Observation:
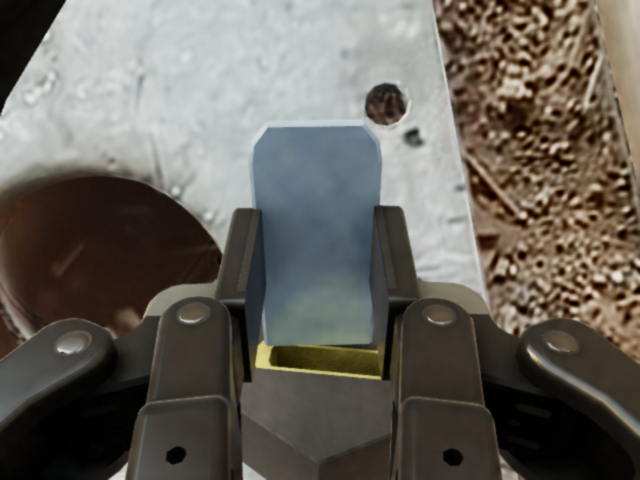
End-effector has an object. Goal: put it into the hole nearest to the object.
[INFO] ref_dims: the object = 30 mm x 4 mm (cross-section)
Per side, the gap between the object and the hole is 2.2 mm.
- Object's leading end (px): (318, 340)
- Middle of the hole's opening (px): (331, 360)
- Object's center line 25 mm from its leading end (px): (317, 266)
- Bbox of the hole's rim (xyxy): [267, 343, 393, 377]
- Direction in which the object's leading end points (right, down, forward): [0.01, 0.85, 0.53]
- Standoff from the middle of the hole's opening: 3.4 mm
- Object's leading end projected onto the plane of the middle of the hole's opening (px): (318, 348)
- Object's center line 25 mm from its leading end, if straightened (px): (319, 269)
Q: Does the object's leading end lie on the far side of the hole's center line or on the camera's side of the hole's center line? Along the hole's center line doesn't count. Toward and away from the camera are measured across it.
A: Far side
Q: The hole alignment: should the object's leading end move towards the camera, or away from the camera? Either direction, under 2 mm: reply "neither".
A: Towards
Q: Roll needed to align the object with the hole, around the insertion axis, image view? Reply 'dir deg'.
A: cw 7
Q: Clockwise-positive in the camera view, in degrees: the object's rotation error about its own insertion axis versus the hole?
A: -7°
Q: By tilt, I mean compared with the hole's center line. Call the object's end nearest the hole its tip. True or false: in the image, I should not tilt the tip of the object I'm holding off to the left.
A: False
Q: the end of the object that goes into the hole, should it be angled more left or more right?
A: left
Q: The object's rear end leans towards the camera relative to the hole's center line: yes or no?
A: No
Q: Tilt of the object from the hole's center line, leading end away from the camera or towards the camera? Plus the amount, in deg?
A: 2° towards
